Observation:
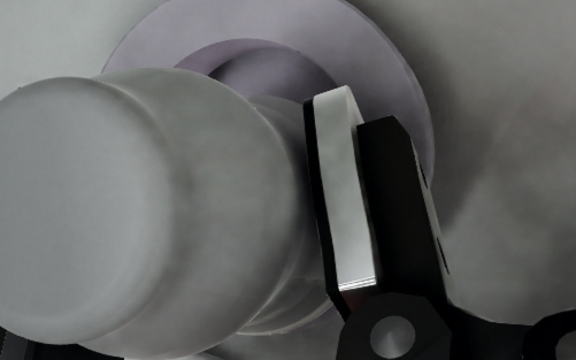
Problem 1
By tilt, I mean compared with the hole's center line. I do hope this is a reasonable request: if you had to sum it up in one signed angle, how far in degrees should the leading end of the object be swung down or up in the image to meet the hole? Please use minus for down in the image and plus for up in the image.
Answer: +7.4°
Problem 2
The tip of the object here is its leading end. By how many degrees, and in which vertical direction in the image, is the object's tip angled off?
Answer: 7.4° down
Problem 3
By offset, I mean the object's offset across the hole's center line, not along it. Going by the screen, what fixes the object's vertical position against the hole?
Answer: Bring it higher
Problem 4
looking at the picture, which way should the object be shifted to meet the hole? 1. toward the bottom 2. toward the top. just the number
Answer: 2
